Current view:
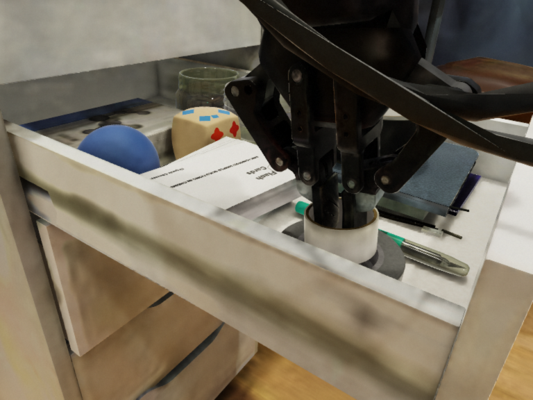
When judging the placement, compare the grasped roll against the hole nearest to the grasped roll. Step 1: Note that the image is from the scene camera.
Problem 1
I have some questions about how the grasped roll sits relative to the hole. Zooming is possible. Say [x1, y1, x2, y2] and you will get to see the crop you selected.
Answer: [260, 160, 410, 310]
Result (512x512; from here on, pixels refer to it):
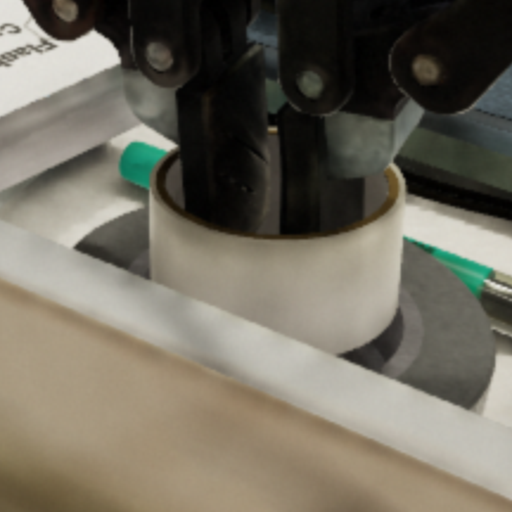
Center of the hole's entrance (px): (269, 304)
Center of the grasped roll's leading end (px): (272, 291)
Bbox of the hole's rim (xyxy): [138, 234, 403, 388]
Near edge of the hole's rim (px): (257, 384)
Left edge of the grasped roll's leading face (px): (152, 281)
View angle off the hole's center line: 56°
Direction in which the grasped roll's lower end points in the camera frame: [0.05, 0.90, 0.43]
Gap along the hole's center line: 3 mm
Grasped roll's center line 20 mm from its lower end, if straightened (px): (286, 198)
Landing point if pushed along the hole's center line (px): (270, 303)
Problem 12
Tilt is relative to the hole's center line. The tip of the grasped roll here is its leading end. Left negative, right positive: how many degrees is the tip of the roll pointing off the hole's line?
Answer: 6°
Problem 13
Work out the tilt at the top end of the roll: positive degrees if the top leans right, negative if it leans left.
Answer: -6°
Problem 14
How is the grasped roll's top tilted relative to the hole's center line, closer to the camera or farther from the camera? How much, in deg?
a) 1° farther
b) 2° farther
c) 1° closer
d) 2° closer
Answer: b
